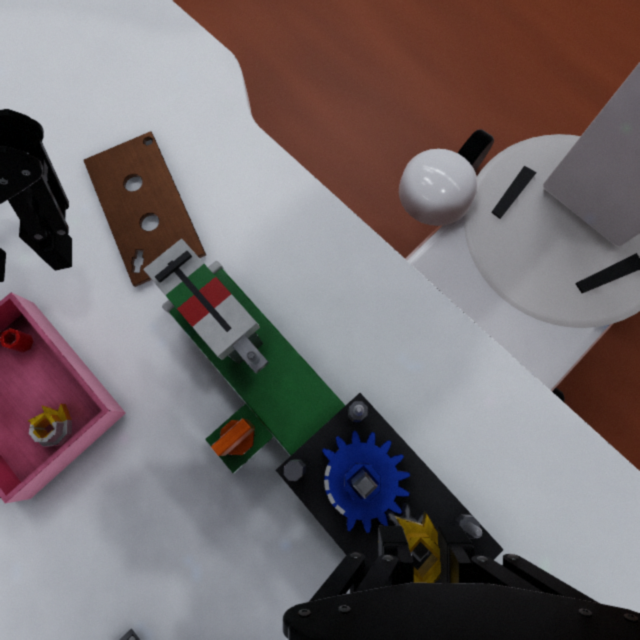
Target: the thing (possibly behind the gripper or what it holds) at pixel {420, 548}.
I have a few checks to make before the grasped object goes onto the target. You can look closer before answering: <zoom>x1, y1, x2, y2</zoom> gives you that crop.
<zoom>340, 460, 490, 610</zoom>
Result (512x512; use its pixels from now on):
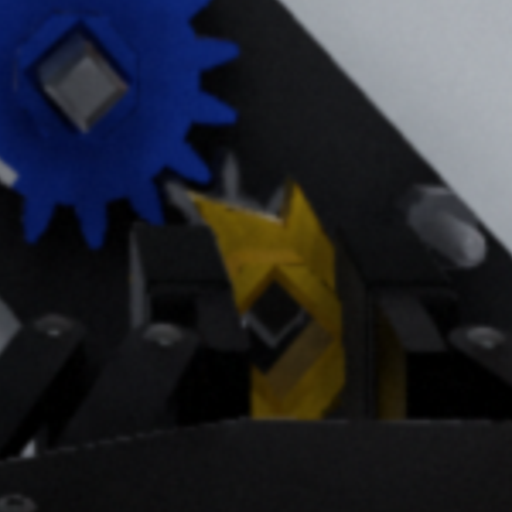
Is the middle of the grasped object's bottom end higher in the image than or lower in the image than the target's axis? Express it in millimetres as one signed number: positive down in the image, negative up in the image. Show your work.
Leading end at (259, 315), target at (273, 303)
Gap along the axis ≈ 9.3 mm
Pushed straight on, it lands at (247, 299)
Its miss has a component of 3.8 px up in the image
Scale that way ≈ 8.87 px/mm
Offset = 3.8 / 8.87 = 0.4 mm
So: -0.4
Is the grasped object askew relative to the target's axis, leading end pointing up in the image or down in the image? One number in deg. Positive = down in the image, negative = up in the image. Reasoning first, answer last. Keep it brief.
Leading end at (259, 315)
10 mm back along its center line: (273, 334)
If it were straight, that would be at (273, 334)
The difference has a component of 0.2 px up in the image
At about 9.78 px/mm, that's 0.2 / 9.78 = 0.0 mm
Its back end leans asin(0.0 / 10) = 0° that way
So: 0
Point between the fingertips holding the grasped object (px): (270, 302)
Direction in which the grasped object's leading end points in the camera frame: [0.03, 0.24, 0.97]
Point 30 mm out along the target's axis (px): (319, 362)
